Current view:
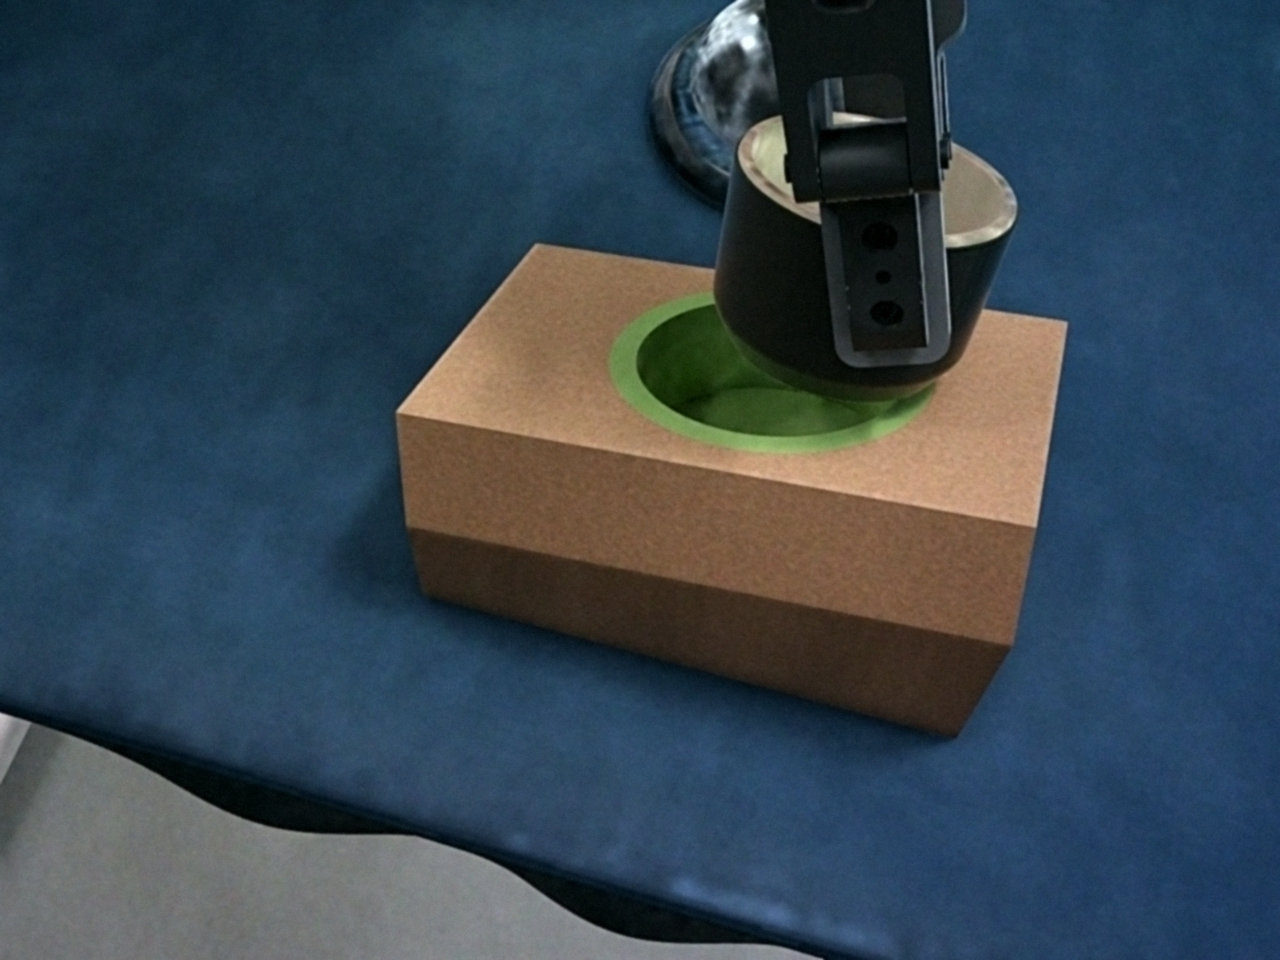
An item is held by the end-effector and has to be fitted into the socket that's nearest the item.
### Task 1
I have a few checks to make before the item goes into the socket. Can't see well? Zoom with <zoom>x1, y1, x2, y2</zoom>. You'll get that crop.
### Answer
<zoom>390, 30, 1170, 810</zoom>
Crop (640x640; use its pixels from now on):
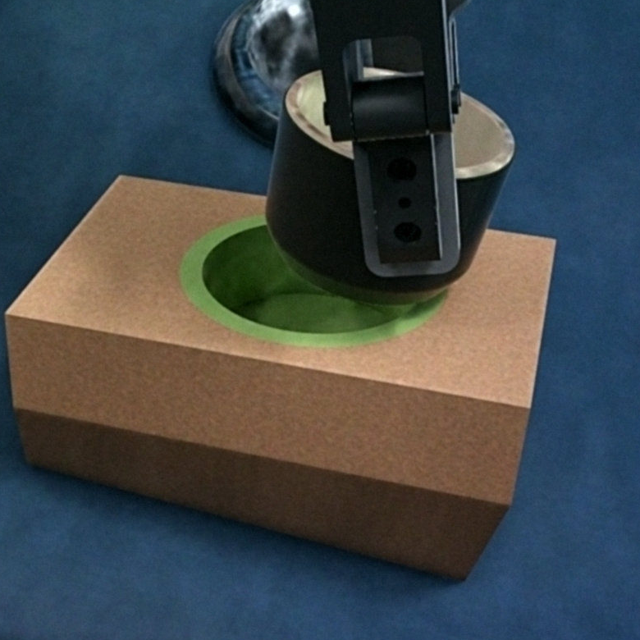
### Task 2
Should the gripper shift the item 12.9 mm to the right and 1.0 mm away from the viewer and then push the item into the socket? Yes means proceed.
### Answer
No. That move goes the wrong way. Swing the item's back end 9 degrees to the left, pivoting on its leading end. Move the item 12.9 mm to the left and 1.0 mm away from the viewer. Then push it straight in.
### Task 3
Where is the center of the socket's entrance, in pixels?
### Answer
(312, 273)
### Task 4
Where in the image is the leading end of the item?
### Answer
(362, 256)
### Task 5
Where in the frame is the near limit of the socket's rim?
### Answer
(306, 333)
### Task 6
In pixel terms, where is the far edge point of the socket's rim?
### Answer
(318, 221)
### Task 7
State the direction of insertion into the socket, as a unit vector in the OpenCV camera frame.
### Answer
[-0.01, 0.82, 0.57]
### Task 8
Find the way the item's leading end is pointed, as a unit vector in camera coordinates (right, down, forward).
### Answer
[-0.16, 0.79, 0.59]
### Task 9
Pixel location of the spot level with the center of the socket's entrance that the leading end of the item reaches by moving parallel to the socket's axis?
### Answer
(359, 278)
